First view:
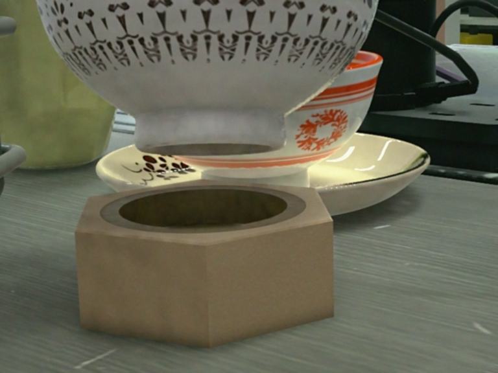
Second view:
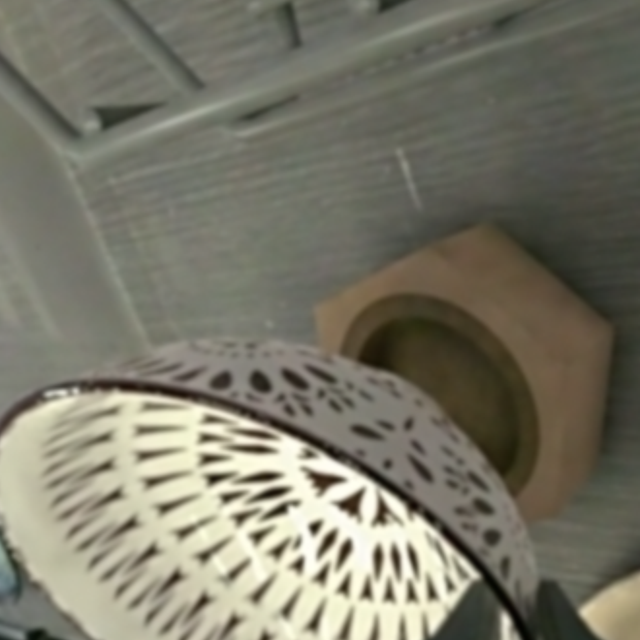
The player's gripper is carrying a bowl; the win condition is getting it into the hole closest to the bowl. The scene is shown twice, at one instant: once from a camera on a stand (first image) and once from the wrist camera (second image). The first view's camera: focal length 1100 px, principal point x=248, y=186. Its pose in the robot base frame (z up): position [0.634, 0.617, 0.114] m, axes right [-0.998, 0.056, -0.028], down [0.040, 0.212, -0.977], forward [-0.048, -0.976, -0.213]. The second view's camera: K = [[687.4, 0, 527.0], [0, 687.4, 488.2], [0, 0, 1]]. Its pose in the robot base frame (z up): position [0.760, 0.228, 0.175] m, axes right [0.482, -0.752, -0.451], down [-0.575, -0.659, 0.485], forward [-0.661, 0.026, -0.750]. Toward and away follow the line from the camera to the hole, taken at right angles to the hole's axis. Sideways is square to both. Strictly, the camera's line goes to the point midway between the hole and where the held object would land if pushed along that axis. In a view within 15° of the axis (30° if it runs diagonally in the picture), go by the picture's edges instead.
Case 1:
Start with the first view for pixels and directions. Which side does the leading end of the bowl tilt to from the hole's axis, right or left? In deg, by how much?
Left, 1°
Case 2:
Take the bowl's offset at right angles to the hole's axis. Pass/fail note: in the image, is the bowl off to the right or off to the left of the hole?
Off to the right
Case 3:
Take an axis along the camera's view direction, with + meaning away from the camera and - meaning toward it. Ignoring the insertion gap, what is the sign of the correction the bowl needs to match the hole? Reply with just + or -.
+
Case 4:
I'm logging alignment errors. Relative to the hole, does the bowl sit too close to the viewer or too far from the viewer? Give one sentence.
It sits too close to the viewer.
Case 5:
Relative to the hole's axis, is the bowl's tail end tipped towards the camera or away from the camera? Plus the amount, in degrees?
Away, 15°
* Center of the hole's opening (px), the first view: x=203, y=207
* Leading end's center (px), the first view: x=210, y=150
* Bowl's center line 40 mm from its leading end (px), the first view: x=208, y=26
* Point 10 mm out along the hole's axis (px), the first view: x=202, y=177
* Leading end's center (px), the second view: x=380, y=442
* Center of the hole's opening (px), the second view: x=433, y=412
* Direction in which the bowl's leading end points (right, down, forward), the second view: [0.25, -0.66, 0.71]
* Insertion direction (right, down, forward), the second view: [0.45, -0.48, 0.75]
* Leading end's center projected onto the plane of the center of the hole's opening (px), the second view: x=422, y=412
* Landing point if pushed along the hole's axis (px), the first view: x=212, y=208
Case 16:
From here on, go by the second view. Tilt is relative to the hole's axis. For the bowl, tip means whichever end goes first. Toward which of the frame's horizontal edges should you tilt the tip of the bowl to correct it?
Toward the bottom edge
